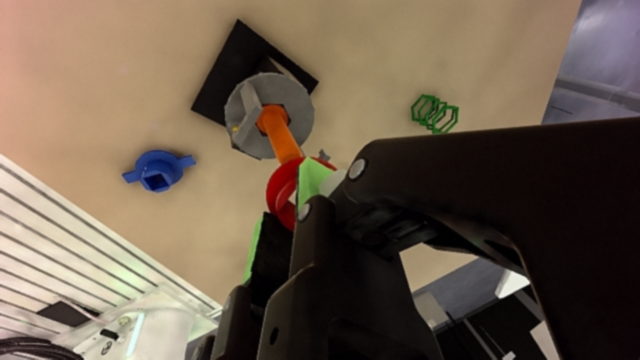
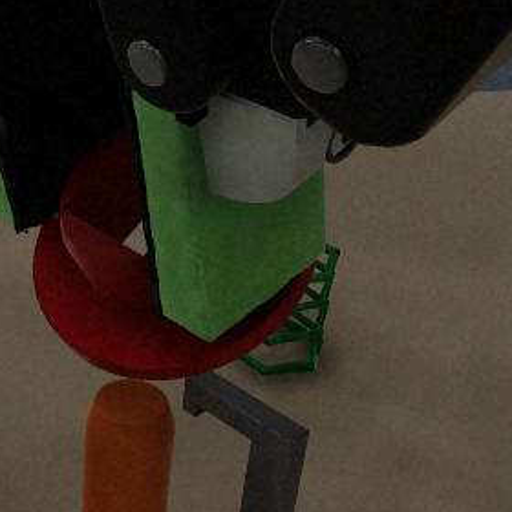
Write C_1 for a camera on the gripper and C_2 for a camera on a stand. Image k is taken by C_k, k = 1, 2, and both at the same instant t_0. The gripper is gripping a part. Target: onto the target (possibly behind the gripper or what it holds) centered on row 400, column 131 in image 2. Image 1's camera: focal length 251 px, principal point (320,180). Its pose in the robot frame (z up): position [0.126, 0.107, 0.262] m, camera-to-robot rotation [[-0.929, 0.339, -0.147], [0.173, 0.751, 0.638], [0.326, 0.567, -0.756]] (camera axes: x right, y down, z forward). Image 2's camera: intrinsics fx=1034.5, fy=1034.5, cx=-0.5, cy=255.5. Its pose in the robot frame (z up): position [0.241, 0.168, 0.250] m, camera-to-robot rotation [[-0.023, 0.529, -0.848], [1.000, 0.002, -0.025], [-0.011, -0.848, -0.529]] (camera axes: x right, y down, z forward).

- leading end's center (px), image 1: (308,197)
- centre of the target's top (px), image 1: (291,161)
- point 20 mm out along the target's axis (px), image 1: (301,182)
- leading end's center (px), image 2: (173,252)
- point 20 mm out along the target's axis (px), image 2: (138,292)
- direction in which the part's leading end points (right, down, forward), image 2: [0.42, 0.51, 0.75]
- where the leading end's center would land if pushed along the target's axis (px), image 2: (160,398)
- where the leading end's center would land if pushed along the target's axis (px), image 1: (294,167)
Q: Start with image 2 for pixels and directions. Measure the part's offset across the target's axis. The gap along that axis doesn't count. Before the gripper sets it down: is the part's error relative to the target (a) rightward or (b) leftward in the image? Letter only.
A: a
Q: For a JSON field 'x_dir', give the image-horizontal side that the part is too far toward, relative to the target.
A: right
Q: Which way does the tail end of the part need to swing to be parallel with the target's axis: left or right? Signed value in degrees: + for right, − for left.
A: 20
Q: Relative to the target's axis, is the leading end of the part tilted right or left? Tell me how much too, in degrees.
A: right, 20°
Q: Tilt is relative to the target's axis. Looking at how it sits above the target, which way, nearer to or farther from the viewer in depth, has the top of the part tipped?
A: Toward the viewer
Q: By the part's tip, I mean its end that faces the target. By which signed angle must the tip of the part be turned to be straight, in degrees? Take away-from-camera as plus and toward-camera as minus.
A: -27°
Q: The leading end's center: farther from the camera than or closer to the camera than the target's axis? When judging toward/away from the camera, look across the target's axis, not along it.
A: farther
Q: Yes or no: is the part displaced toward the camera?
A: No
